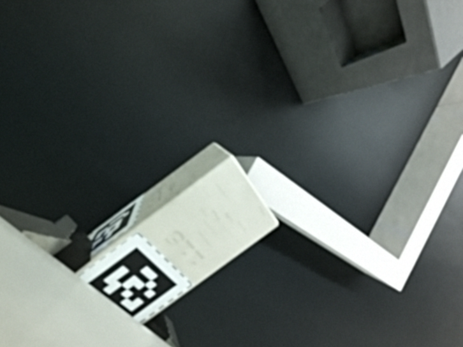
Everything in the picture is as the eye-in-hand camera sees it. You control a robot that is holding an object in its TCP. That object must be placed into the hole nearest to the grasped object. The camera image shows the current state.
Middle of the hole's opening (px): (358, 23)
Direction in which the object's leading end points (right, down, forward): [0.80, -0.59, -0.02]
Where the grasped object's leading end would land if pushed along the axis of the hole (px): (387, 59)

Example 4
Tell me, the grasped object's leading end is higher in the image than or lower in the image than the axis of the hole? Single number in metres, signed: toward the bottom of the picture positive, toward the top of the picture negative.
0.0208

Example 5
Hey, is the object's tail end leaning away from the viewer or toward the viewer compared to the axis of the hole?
Away

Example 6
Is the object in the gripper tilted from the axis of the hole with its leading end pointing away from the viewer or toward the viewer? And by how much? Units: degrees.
Toward, 13°
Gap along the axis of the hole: 0.0884 m

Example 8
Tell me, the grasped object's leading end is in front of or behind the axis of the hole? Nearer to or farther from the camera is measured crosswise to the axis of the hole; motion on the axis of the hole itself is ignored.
In front

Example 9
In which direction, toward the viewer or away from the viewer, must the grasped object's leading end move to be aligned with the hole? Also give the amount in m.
Away, 0.0012 m
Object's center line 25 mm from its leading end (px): (190, 218)
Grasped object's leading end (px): (243, 178)

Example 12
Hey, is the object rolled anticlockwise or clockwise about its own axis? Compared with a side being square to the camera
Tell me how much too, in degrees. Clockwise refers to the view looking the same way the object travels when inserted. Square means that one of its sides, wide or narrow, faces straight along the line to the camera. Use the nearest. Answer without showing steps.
Clockwise, 24°

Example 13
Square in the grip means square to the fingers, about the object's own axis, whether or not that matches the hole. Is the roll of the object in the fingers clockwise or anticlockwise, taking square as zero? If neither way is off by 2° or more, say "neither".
neither
